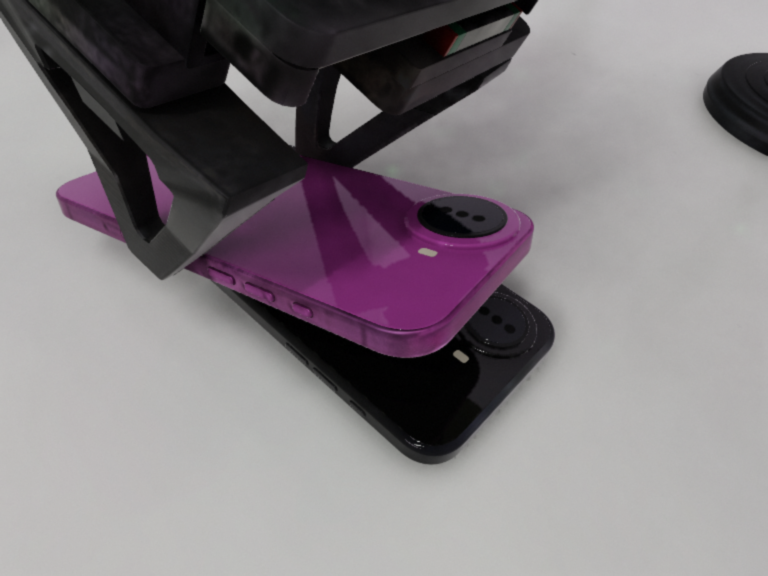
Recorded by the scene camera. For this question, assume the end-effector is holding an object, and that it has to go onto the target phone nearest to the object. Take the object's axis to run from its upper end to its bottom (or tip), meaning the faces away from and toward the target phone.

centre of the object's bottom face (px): (281, 224)
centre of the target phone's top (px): (342, 261)
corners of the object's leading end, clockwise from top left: (48, 211), (210, 148), (543, 238), (422, 374)
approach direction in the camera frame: [-0.09, 0.66, 0.74]
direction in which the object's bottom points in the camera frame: [0.01, 0.83, 0.56]
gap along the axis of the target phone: 22 mm
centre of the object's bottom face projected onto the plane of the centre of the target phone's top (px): (284, 271)
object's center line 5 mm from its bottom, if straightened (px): (280, 212)
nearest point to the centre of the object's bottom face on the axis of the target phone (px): (344, 214)

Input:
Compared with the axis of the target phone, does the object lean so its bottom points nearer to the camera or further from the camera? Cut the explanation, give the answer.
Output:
nearer

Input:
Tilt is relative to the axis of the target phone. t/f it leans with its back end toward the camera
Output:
false

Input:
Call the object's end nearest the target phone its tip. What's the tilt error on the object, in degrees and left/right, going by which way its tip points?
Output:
4.5° right

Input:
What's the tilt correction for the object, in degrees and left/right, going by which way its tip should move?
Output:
4.5° left

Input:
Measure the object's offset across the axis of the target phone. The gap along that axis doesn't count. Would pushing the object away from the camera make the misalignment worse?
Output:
No

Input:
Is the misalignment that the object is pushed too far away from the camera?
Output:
No

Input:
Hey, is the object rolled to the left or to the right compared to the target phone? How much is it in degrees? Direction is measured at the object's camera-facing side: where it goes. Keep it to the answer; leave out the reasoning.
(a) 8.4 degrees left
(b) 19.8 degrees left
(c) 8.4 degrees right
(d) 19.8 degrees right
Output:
c

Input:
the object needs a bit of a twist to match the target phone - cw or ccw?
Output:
cw
